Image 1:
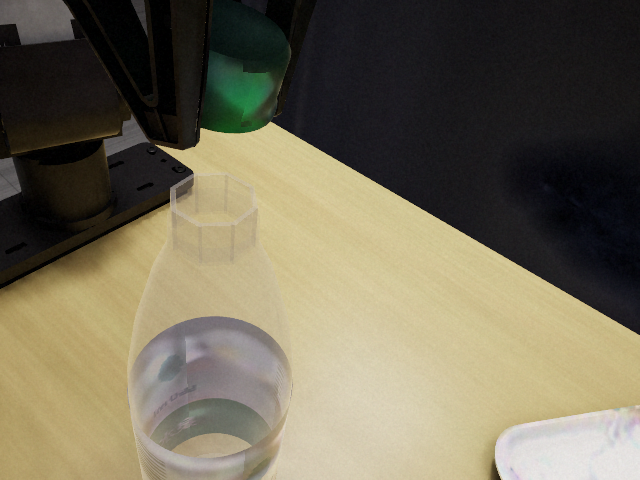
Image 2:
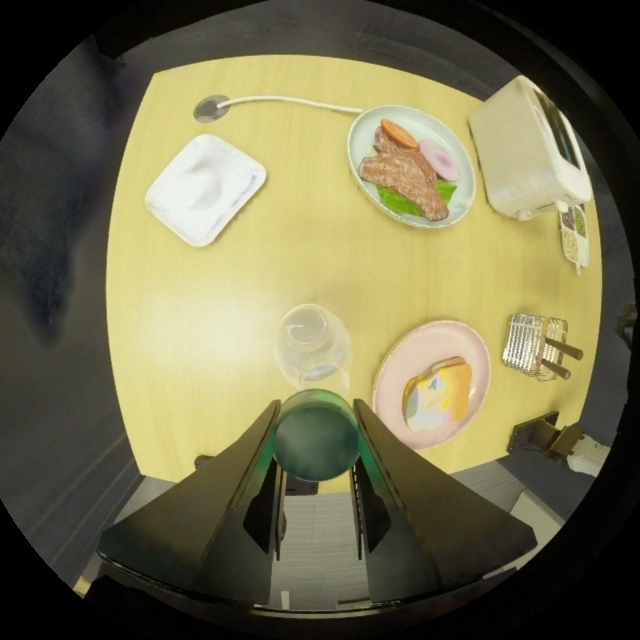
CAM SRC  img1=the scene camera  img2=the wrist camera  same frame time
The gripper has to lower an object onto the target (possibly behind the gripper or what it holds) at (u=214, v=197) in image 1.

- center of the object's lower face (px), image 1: [215, 92]
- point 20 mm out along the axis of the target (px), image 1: [214, 136]
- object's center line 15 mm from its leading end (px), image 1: [228, 40]
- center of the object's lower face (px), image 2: [315, 427]
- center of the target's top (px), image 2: [325, 385]
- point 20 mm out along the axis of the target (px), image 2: [331, 403]
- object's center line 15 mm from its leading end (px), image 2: [316, 442]
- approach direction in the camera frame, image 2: [-0.10, -0.12, 0.99]
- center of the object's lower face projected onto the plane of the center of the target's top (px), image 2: [310, 399]
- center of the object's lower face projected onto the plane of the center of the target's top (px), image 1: [214, 175]

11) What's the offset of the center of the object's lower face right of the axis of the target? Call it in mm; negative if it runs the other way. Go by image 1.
+0.1

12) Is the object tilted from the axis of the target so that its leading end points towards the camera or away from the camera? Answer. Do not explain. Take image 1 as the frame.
away

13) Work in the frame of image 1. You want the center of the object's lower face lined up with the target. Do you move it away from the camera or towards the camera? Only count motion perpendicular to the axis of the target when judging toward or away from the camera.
towards

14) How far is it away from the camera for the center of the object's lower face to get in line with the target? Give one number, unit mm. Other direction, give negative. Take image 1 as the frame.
-10.1

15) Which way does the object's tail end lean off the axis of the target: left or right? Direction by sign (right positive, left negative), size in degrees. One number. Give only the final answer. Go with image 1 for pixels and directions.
+11

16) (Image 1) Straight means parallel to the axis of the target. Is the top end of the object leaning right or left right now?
Right
